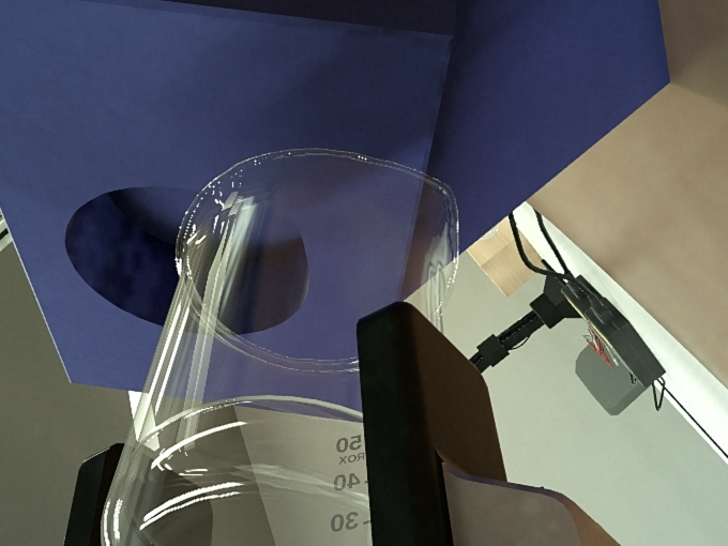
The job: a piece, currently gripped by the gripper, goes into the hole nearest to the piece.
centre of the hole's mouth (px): [195, 267]
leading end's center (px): [325, 262]
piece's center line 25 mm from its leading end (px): [314, 364]
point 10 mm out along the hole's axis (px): [183, 308]
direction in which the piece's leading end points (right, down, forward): [0.06, -0.59, 0.80]
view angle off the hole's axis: 56°
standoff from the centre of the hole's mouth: 9 mm
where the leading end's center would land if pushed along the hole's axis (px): [331, 224]
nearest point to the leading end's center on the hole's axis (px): [185, 302]
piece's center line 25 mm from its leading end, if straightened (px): [305, 389]
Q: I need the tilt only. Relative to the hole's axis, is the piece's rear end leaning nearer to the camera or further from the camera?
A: nearer
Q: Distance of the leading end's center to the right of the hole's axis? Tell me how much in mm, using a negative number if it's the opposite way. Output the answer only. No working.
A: +23
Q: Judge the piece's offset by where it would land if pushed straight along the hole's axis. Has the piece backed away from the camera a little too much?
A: No
